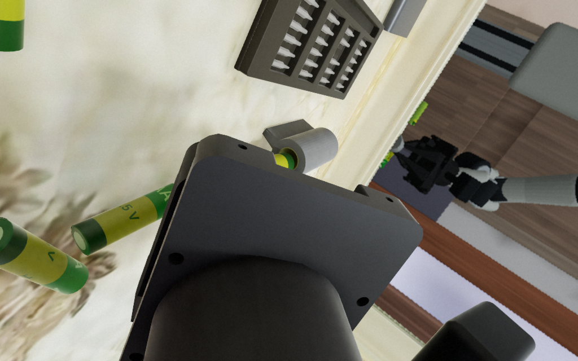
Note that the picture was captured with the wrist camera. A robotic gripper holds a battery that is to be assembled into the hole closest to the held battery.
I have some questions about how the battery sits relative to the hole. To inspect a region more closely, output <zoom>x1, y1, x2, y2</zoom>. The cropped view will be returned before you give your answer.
<zoom>220, 100, 320, 200</zoom>
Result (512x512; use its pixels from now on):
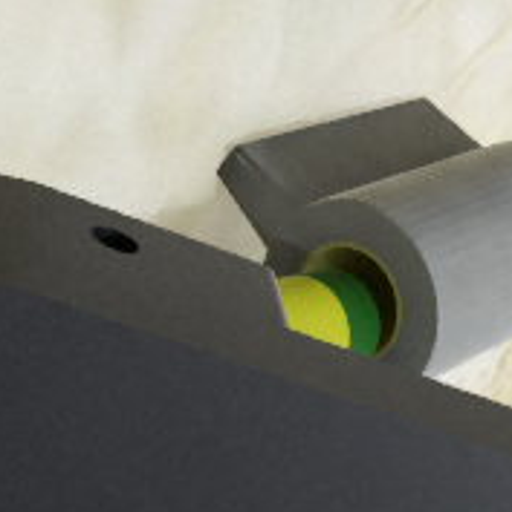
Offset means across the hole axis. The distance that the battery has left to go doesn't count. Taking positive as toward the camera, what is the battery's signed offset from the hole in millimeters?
-2.2 mm
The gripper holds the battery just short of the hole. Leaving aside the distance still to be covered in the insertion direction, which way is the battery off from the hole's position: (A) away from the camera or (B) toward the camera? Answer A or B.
A
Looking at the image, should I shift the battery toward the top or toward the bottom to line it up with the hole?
Shift it toward the top of the image.
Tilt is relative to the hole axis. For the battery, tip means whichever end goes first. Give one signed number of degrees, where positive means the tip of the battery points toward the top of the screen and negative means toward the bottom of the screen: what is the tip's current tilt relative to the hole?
-4.7
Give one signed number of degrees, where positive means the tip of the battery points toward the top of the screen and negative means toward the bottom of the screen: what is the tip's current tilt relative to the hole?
-4.7
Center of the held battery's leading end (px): [334, 322]
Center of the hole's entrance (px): [346, 304]
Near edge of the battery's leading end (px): [377, 304]
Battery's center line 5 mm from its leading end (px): [312, 327]
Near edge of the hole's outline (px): [391, 284]
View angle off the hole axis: 35.4 degrees
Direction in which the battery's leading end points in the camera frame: [0.54, -0.19, 0.82]
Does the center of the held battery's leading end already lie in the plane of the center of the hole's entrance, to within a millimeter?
Yes
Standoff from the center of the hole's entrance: 0.9 mm
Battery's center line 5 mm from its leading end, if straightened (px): [313, 331]
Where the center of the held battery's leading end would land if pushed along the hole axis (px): [338, 320]
